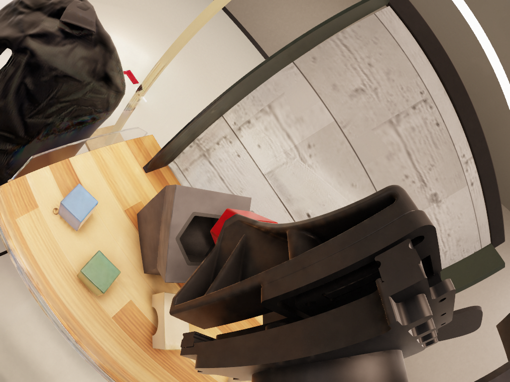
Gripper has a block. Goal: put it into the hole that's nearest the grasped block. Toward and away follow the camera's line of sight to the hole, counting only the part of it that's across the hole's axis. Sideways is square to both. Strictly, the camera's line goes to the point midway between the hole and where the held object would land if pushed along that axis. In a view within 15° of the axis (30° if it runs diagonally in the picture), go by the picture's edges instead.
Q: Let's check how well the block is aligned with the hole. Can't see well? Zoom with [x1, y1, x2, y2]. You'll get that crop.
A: [150, 140, 300, 290]
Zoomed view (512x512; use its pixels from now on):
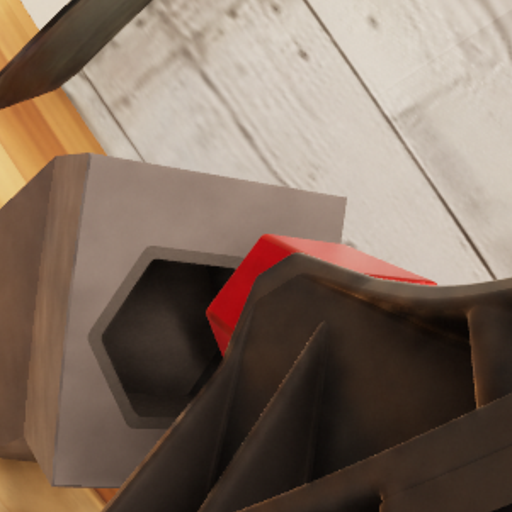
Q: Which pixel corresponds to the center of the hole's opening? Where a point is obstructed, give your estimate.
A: [186, 341]
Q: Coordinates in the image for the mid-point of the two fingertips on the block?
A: [342, 314]
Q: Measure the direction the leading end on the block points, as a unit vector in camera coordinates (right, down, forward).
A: [-0.47, -0.11, 0.87]
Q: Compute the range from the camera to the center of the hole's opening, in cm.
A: 20.2 cm
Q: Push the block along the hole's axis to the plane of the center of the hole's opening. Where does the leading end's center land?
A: [245, 300]
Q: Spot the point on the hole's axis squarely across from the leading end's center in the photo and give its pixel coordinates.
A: [226, 362]
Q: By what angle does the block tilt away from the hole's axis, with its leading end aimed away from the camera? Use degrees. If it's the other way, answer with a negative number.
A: 2
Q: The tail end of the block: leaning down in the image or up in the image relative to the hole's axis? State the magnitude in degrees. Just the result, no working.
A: down, 8°
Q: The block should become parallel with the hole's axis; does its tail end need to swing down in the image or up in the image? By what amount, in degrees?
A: up, 8°
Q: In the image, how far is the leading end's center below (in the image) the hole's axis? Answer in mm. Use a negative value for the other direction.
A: -15.8
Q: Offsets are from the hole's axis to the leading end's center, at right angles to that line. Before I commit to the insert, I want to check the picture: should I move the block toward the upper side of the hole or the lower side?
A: Move it toward the lower side in the picture.
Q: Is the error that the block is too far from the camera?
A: Yes
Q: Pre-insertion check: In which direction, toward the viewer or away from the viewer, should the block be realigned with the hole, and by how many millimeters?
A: Toward the viewer, 10.6 mm
